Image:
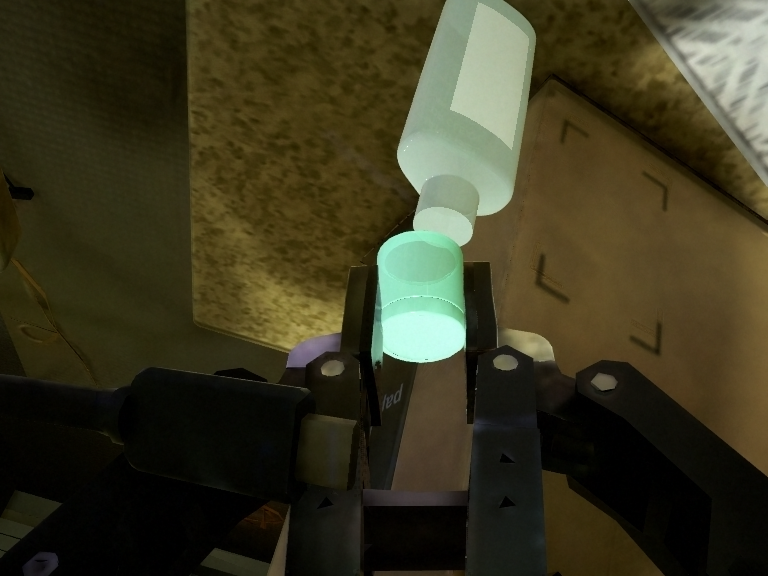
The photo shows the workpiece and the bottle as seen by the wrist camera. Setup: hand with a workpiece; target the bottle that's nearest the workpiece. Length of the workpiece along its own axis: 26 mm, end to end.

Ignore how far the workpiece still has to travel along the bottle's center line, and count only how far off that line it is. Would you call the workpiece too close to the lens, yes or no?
Yes
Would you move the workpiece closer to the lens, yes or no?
No
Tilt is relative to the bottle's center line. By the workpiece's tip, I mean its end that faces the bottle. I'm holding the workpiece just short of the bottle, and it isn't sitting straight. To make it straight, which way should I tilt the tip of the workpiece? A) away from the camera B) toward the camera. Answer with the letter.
B
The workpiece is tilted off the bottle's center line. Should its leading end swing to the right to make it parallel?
yes
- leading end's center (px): x=420, y=257
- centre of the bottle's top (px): x=442, y=228
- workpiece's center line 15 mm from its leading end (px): x=420, y=304
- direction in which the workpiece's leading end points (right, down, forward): [0.02, -0.80, 0.60]
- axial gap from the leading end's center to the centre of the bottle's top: 20.7 mm
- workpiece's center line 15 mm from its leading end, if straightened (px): x=408, y=303
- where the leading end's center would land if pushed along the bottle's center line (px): x=434, y=201
